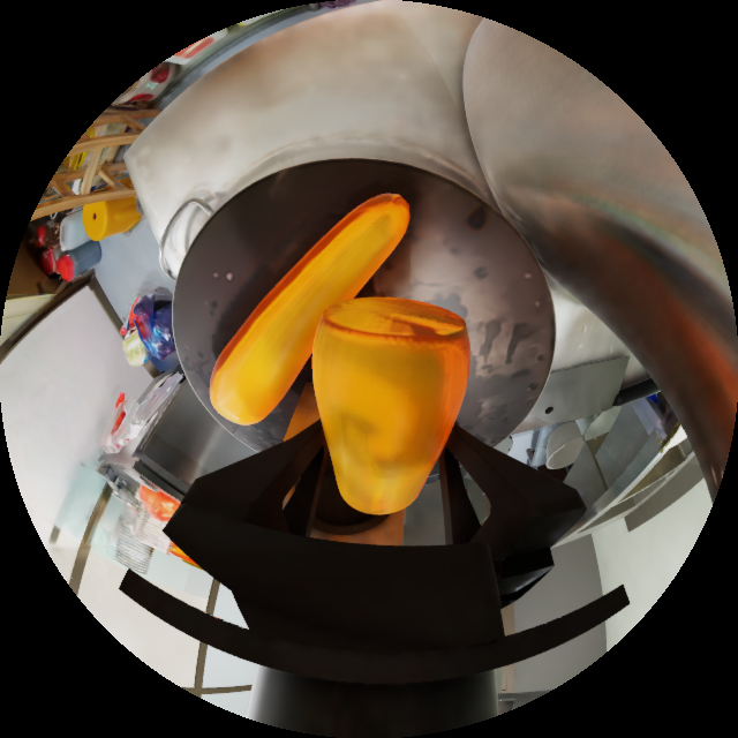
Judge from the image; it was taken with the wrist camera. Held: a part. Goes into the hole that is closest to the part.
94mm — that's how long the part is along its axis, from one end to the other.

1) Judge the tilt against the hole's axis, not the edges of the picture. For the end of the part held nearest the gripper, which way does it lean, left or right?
right
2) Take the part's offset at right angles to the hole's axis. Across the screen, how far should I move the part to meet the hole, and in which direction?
19.3 mm to the left
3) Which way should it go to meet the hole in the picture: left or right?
Left
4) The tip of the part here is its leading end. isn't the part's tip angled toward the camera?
yes
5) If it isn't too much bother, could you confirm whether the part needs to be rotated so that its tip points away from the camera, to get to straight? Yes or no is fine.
Yes
